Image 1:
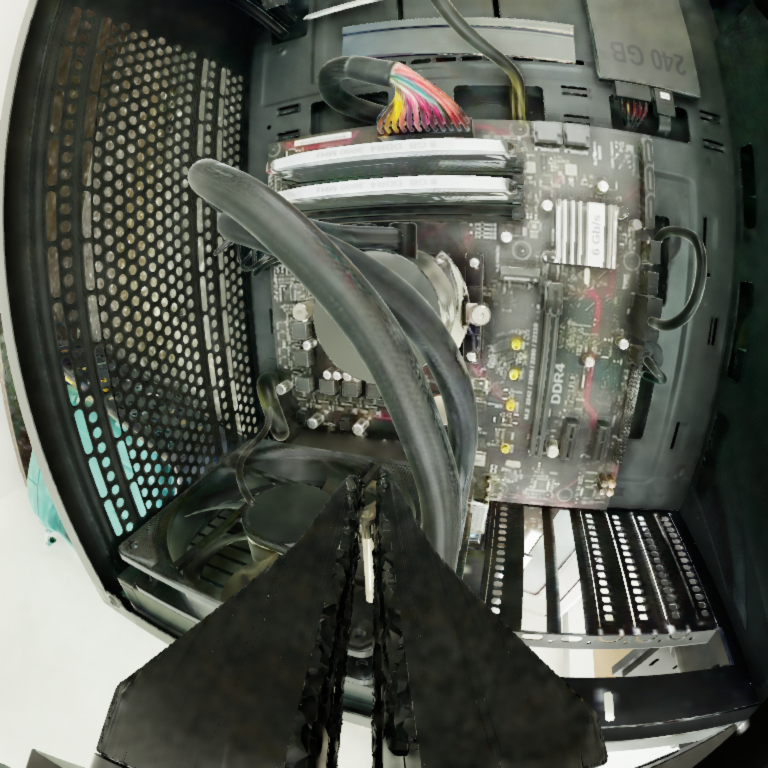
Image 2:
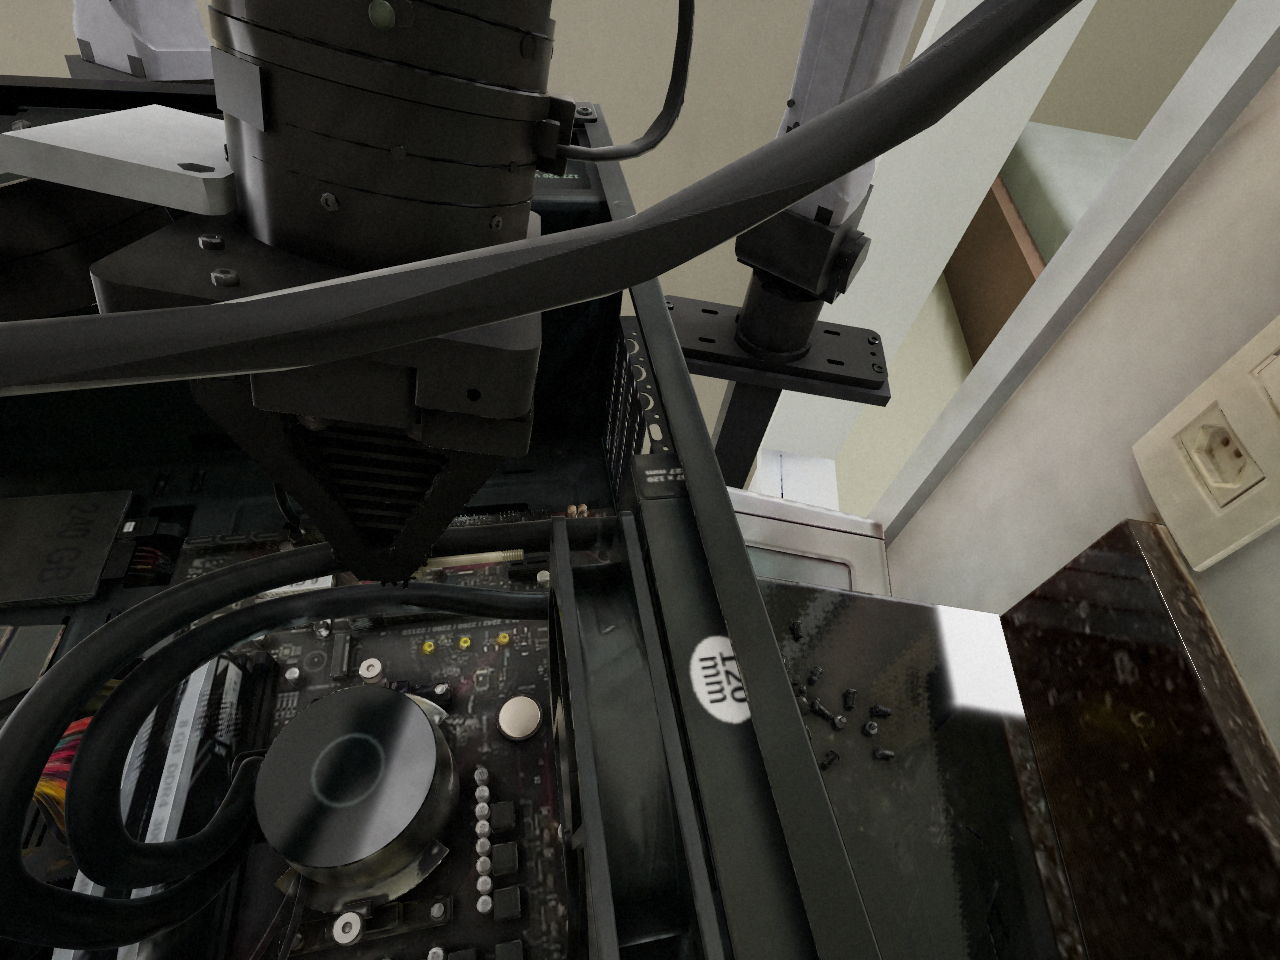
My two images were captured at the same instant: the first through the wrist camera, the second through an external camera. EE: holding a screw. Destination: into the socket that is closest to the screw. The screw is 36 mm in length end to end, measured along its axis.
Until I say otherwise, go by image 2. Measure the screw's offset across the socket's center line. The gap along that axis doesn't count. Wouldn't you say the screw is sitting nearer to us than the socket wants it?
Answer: No
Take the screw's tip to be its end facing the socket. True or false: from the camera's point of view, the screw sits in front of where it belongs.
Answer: False
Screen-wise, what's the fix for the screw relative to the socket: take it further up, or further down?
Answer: Take it further up on the screen.
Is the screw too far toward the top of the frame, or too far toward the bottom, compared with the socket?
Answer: Too far toward the bottom
